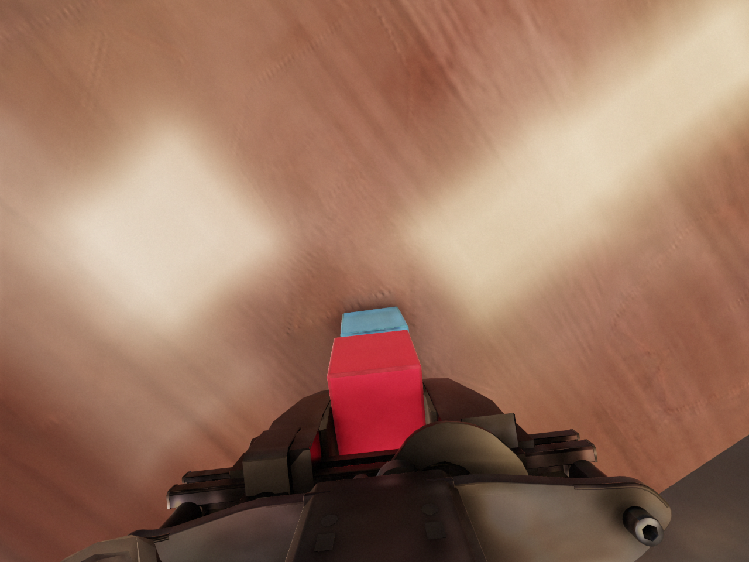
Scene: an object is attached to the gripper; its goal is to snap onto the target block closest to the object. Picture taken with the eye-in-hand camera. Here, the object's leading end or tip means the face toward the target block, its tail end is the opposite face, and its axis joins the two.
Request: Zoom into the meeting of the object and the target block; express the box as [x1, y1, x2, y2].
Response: [220, 240, 530, 550]
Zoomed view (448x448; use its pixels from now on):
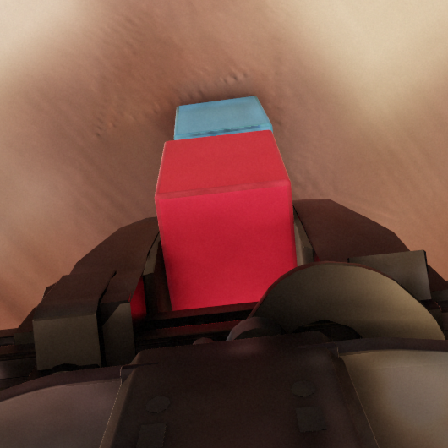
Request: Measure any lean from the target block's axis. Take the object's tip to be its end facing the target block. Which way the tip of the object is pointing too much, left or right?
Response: It points too much to the right.
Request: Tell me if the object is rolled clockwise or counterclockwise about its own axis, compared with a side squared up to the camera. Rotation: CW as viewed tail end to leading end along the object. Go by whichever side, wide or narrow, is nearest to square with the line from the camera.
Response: counterclockwise
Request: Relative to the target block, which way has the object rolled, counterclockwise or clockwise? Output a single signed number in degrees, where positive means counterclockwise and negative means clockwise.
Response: -1
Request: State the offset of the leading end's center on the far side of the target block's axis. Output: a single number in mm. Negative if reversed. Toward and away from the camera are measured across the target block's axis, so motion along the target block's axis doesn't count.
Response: -3.8
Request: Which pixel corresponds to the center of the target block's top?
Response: [235, 221]
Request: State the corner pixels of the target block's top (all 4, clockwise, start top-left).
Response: [172, 135], [272, 121], [292, 299], [200, 313]
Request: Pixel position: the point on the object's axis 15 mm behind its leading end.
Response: [232, 272]
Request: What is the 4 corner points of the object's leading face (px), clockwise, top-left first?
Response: [163, 140], [272, 128], [289, 323], [192, 335]
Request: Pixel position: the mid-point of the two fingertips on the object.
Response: [231, 251]
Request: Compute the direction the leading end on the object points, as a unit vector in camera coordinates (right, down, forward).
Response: [-0.03, -0.24, 0.97]
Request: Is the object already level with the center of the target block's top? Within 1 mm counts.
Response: no
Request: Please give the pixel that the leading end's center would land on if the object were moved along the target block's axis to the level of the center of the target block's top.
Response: [226, 211]
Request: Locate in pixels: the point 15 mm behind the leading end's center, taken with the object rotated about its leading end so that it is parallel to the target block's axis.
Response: [235, 271]
